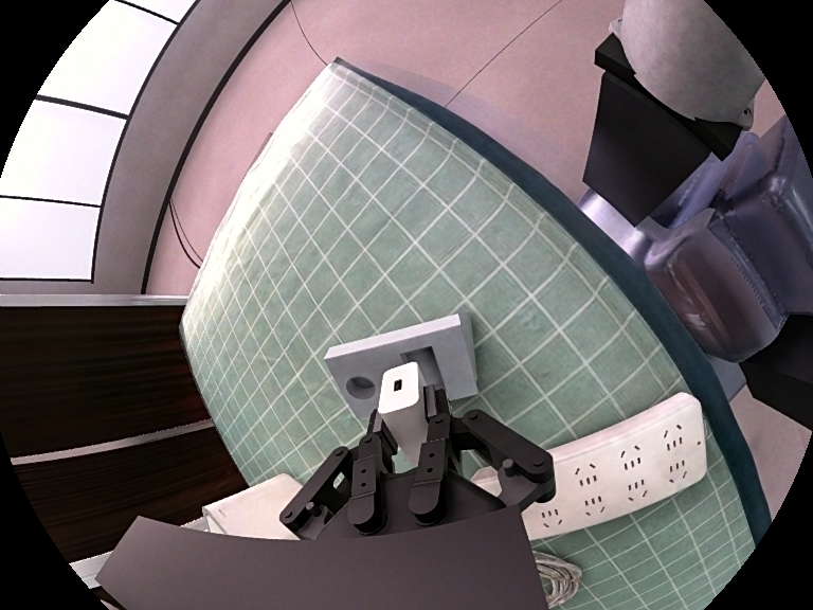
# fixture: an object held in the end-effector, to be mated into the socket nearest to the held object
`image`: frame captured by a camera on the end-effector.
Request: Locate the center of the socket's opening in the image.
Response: (424, 374)

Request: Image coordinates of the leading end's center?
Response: (412, 392)

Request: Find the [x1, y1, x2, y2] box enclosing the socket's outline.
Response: [399, 345, 447, 399]

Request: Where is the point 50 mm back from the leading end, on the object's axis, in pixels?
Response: (413, 438)

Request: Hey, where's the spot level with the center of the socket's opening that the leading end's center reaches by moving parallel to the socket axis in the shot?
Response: (413, 373)

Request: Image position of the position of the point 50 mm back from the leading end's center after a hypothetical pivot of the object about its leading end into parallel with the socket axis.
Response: (409, 442)

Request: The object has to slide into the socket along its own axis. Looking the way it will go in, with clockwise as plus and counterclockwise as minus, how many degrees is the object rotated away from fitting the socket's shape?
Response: -4°

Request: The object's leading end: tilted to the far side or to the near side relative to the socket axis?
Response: Far side

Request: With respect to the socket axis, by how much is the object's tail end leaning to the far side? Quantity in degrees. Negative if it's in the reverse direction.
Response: -5

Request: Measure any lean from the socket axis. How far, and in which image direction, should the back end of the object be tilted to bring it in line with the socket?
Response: 2° to the left

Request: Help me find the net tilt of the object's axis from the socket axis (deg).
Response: 6°
